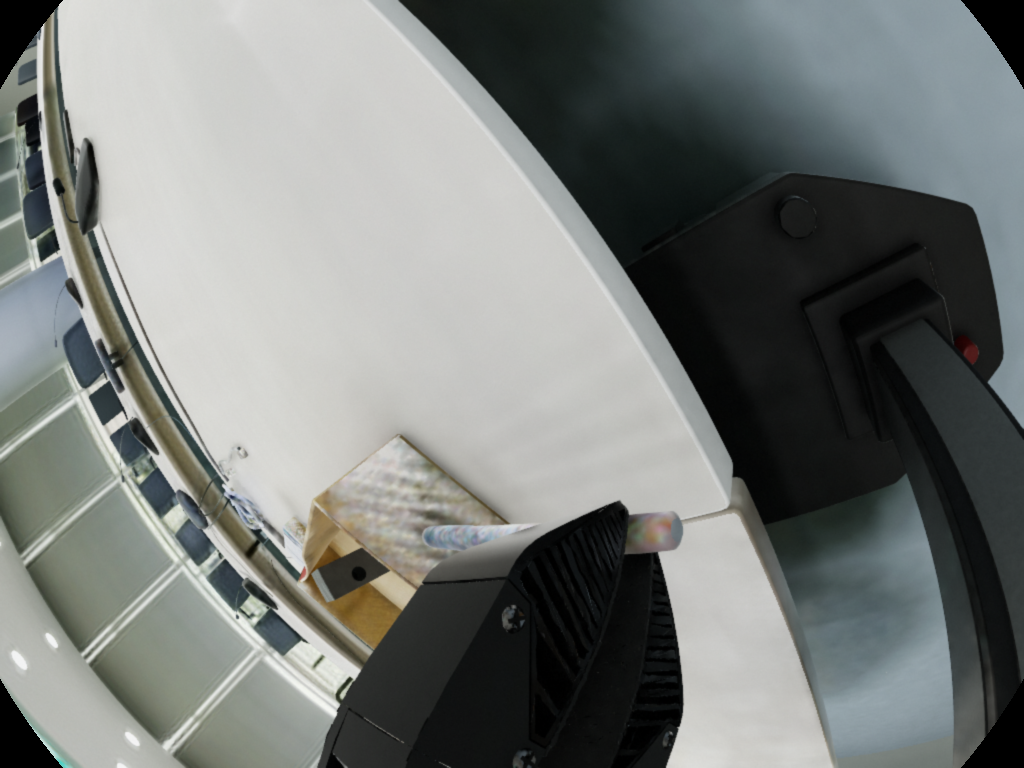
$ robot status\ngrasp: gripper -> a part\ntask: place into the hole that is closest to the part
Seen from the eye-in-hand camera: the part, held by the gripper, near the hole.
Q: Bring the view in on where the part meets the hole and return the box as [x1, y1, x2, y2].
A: [320, 470, 490, 640]
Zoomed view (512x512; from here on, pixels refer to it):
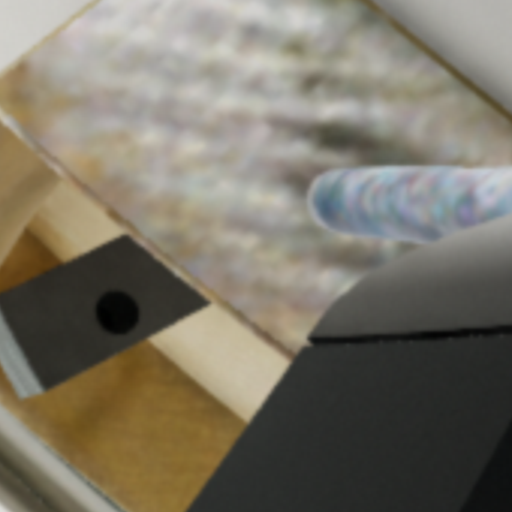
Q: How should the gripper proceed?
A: Tilt the part's tail end 12 degrees up in the image and 5 degrees farther from the camera, pivoting on its leading end. Shift the part 1 mm down in the image and 3 mm closer to the camera. Then slide it straight in.
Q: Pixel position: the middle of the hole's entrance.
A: [117, 312]
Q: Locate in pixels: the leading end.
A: [332, 200]
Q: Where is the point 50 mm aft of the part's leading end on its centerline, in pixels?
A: [476, 205]
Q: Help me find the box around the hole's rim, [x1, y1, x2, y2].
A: [95, 290, 139, 334]
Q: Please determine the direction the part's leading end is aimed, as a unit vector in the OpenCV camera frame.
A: [-0.57, 0.30, 0.76]
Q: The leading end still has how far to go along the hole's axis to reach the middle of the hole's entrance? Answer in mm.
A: Hard to tell when looking along the axis: roughly 136 to 174 mm. A side view would settle it.
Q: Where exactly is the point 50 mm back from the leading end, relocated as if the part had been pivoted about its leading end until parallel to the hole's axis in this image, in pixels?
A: [468, 127]
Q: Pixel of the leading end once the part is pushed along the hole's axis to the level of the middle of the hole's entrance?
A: [126, 305]
